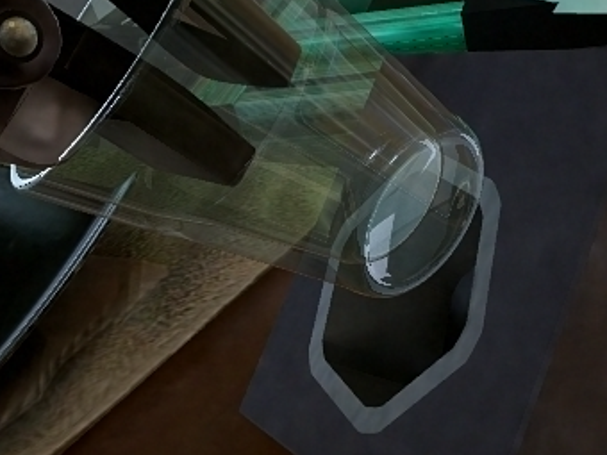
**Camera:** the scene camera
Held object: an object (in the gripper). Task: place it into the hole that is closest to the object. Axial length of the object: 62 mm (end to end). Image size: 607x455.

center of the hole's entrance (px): (397, 282)
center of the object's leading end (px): (418, 210)
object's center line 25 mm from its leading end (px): (311, 146)
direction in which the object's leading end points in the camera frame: [0.70, 0.45, 0.56]
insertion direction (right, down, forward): [0.71, 0.38, 0.59]
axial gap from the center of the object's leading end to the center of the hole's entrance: 3 mm
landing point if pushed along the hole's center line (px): (429, 215)

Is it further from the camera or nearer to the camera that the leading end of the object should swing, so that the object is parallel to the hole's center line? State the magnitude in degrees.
1.8° further

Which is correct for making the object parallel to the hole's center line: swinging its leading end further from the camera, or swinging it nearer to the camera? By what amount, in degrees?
1.8° further

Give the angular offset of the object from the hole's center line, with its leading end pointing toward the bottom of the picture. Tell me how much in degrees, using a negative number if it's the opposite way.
4.7
